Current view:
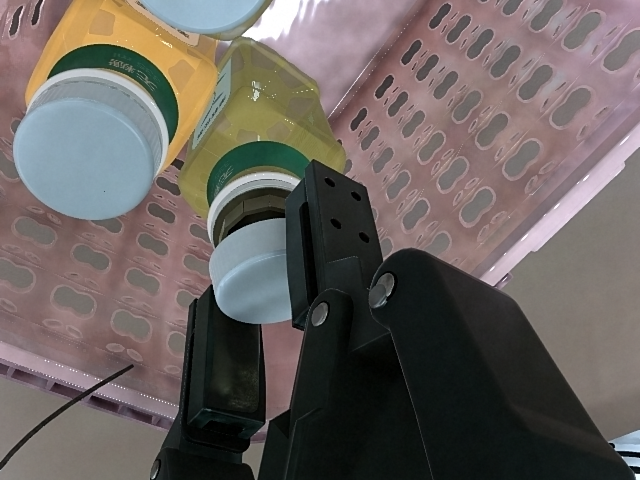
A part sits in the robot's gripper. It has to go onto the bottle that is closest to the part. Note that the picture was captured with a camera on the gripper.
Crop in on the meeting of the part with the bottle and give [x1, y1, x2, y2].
[180, 140, 370, 330]
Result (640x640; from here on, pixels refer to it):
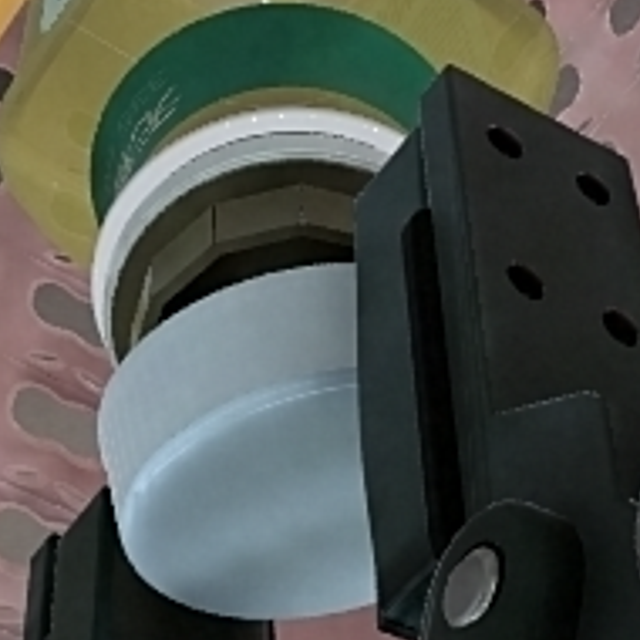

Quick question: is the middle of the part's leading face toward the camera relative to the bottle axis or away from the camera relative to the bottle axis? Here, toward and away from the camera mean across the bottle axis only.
toward

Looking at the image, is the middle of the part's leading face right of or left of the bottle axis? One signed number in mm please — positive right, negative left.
0.2

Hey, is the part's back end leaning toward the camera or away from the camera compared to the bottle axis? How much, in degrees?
away, 18.6°

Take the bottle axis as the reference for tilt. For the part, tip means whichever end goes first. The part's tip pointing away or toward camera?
toward

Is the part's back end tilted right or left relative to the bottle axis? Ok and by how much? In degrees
right, 6.7°
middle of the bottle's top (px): (300, 371)
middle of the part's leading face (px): (305, 400)
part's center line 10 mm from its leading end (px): (326, 486)
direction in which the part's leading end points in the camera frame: [-0.25, -0.76, 0.60]
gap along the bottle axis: 8.8 mm
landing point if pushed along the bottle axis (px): (300, 349)
